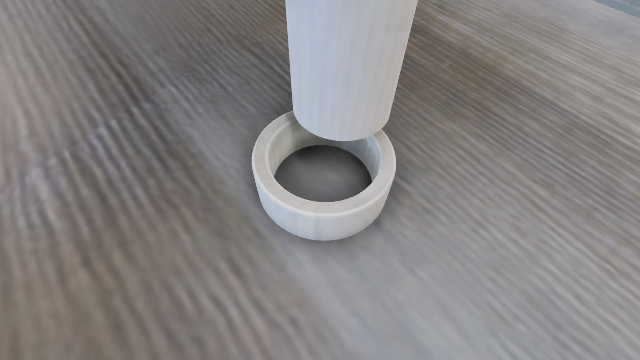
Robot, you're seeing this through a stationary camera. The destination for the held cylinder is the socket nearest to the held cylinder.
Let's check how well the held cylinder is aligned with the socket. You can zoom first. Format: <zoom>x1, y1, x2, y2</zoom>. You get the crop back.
<zoom>190, 0, 500, 310</zoom>
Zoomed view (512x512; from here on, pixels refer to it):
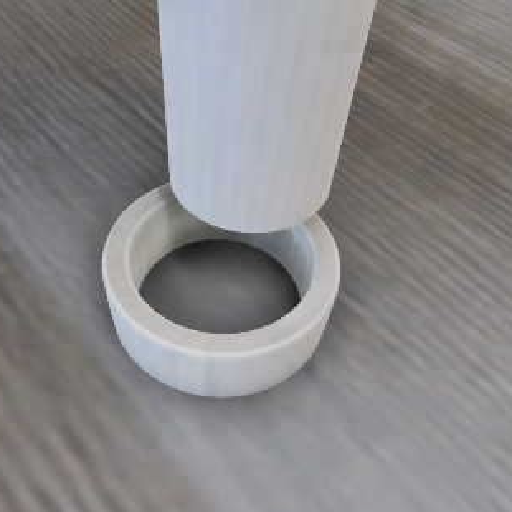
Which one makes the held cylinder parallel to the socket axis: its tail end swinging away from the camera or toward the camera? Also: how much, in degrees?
toward, 2°
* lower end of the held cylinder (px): [249, 175]
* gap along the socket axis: 4.0 mm
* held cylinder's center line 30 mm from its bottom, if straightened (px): [265, 11]
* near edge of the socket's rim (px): [213, 333]
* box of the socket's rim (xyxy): [126, 187, 316, 332]
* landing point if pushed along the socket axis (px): [248, 191]
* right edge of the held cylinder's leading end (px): [329, 180]
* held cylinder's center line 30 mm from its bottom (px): [265, 8]
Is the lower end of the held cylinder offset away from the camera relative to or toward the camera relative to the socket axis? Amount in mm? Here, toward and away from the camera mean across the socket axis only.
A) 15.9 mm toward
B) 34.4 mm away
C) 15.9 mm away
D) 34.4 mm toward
C
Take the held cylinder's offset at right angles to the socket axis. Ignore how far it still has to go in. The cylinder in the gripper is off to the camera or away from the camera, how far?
Away from the camera, 15.9 mm.
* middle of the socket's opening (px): [221, 252]
